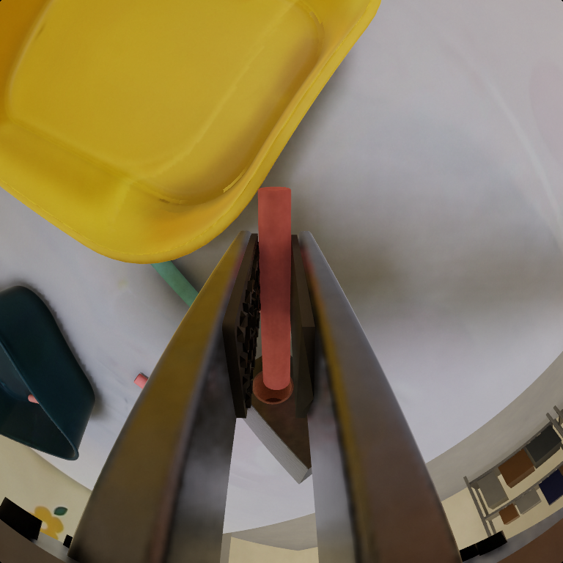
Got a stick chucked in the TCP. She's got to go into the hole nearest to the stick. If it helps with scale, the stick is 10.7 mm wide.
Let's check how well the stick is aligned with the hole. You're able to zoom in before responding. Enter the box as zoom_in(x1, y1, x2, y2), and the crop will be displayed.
zoom_in(190, 280, 340, 430)
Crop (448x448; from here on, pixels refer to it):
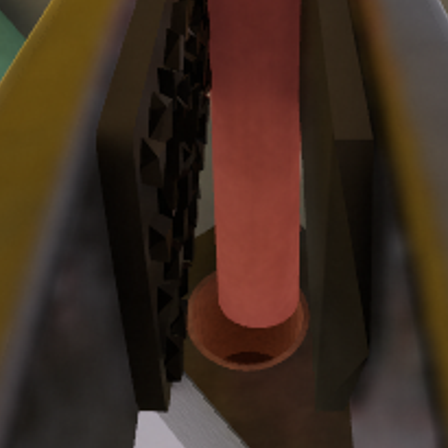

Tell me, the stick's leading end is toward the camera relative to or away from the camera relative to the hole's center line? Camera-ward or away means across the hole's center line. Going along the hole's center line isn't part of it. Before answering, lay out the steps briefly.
Leading end at (258, 300), hole at (247, 315)
Gap along the axis ≈ 2.9 mm
Pushed straight in, it lands at (258, 310)
Its miss has a component of 4.8 px away from the camera
Scale that way ≈ 6.3 px/mm
Offset = 4.8 / 6.3 = 0.8 mm
So: away

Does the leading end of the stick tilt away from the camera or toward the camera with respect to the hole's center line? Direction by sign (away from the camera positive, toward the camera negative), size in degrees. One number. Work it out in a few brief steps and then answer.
Leading end at (258, 300)
30 mm back along its center line: (256, 118)
If it were straight, that would be at (258, 164)
The difference has a component of 51.7 px away from the camera
At about 6.98 px/mm, that's 51.7 / 6.98 = 7.4 mm
Its back end leans asin(7.4 / 30) = 14° that way, so its leading end points toward the camera
So: -14
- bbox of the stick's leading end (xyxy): [218, 272, 298, 329]
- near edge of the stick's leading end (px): (259, 329)
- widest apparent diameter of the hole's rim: 111 px
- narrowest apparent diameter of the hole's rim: 96 px
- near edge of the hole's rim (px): (247, 364)
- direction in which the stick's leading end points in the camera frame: [0.00, 0.90, 0.44]
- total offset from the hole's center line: 1.7 mm
